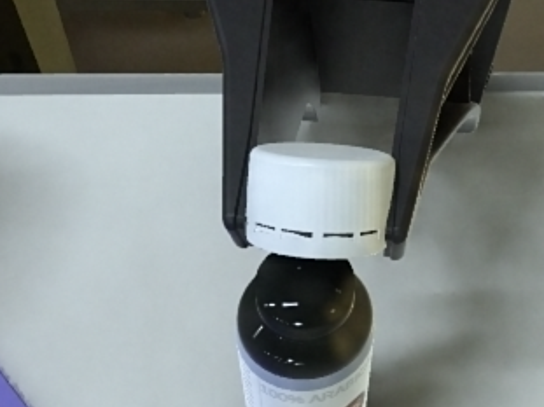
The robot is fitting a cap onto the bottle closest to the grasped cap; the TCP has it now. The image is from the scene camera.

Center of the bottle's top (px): [305, 280]
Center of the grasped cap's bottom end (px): [317, 240]
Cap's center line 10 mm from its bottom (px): [322, 174]
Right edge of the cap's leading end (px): [388, 243]
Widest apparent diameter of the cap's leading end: 142 px
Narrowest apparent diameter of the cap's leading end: 36 px
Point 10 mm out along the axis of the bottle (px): [304, 241]
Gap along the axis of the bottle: 0.0108 m
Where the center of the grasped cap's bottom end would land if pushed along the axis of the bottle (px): [317, 282]
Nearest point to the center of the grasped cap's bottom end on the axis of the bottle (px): [304, 237]

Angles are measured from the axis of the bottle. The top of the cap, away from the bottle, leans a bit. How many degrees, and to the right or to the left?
3.7° to the right

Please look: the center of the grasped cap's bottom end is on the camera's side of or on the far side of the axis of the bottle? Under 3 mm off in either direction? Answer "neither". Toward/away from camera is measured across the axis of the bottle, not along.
neither

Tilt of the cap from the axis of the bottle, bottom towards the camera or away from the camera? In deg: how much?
Towards, 36.9°
